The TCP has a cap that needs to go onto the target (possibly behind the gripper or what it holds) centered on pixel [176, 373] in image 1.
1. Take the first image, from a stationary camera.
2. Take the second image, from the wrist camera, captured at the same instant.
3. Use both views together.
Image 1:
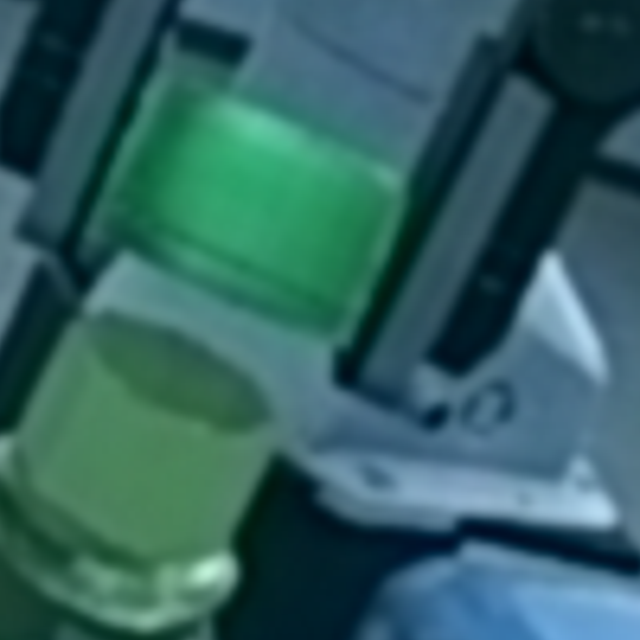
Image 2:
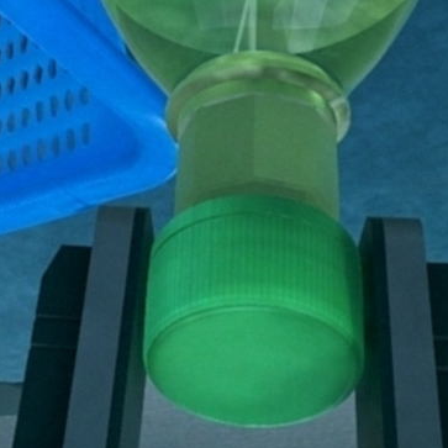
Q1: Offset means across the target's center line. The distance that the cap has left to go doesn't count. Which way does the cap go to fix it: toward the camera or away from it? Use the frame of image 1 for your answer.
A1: Toward the camera, 3 mm.

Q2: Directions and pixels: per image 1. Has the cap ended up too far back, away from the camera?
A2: Yes

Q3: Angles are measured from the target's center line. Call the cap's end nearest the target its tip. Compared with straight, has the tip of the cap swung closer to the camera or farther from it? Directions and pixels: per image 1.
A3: closer

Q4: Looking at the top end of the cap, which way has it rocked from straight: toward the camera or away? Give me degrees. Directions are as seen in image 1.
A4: Away from the camera, 15°
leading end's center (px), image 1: (215,286)
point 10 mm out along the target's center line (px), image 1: (216,292)
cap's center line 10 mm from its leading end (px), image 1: (254,200)
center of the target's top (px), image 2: (255,219)
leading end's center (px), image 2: (253,267)
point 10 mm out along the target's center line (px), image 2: (254,278)
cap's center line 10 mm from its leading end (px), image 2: (252,322)
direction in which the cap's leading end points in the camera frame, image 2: [0.09, -0.70, 0.71]
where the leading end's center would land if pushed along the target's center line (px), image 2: (254,210)
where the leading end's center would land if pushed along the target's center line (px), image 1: (177,363)
